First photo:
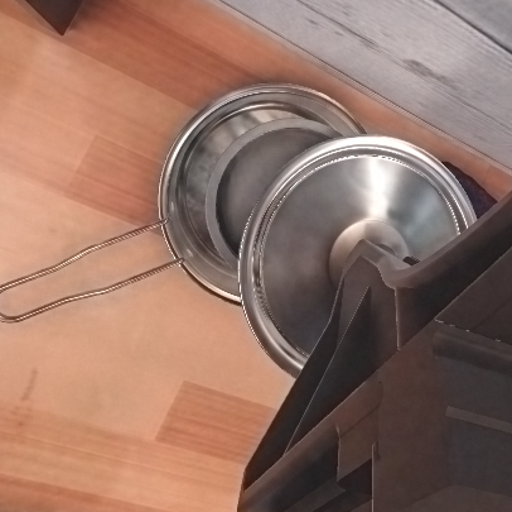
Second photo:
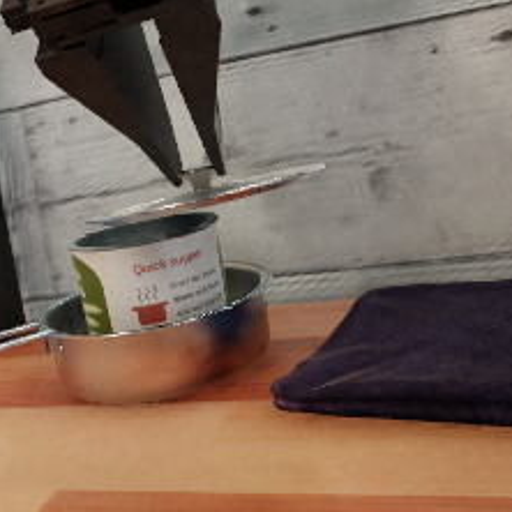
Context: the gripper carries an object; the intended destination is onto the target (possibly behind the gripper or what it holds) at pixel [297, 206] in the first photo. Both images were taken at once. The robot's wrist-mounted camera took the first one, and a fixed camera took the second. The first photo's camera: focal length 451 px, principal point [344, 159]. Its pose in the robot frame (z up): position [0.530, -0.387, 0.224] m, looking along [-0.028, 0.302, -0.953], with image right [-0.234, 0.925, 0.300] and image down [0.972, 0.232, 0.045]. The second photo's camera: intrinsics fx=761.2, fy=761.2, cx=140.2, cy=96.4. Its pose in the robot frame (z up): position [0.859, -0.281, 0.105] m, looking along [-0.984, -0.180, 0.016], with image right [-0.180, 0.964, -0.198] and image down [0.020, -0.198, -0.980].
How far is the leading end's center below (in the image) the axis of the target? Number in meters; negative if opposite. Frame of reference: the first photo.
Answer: 0.0206

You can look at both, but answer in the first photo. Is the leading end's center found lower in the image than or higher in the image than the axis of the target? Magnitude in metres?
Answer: Lower, 0.0206 m

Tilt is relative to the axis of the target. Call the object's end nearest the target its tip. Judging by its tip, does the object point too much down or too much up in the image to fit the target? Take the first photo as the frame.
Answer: down

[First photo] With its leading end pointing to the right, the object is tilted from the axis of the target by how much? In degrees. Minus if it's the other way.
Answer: 2.1
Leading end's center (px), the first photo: [366, 260]
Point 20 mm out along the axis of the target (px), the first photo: [309, 215]
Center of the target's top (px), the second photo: [145, 228]
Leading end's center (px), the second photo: [206, 201]
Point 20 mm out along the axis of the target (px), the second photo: [135, 181]
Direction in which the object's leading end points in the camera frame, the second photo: [0.24, 0.97, -0.10]
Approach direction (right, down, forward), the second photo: [0.20, 0.98, -0.02]
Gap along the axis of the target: 0.0086 m
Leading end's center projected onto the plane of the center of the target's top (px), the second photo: [210, 223]
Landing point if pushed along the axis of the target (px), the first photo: [359, 255]

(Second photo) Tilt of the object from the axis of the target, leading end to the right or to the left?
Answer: Right

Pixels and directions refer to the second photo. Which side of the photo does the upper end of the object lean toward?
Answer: The left.

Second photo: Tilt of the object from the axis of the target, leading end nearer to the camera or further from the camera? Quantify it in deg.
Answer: Nearer, 4.9°
